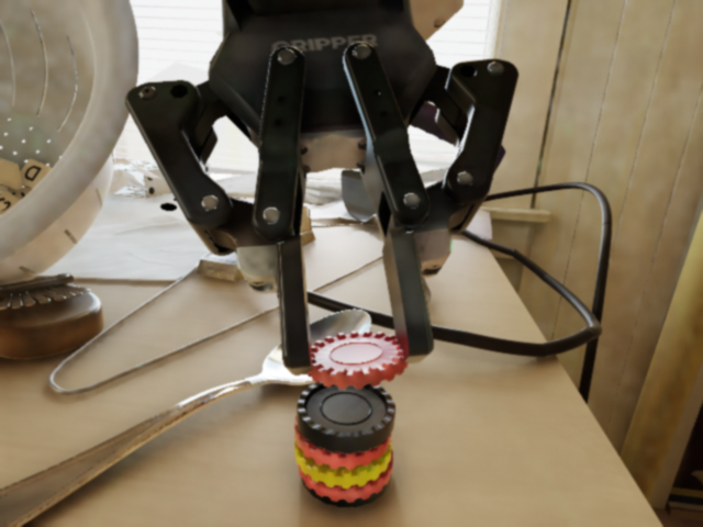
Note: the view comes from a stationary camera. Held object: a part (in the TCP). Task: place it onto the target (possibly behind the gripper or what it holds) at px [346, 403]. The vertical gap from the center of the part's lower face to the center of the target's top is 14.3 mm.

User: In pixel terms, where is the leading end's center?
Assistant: (357, 364)

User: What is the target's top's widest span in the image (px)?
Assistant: 99

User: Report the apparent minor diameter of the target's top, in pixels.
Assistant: 62

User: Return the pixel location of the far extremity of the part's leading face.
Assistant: (358, 344)

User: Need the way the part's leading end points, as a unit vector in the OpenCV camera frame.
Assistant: [0.08, 0.98, 0.20]

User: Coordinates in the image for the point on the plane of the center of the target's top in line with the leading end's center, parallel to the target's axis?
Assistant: (354, 403)

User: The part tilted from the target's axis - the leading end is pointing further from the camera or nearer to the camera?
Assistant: nearer

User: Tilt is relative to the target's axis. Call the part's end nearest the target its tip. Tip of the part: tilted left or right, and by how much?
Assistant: Right by 7.6°

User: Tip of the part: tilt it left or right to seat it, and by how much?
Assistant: Left by 7.6°
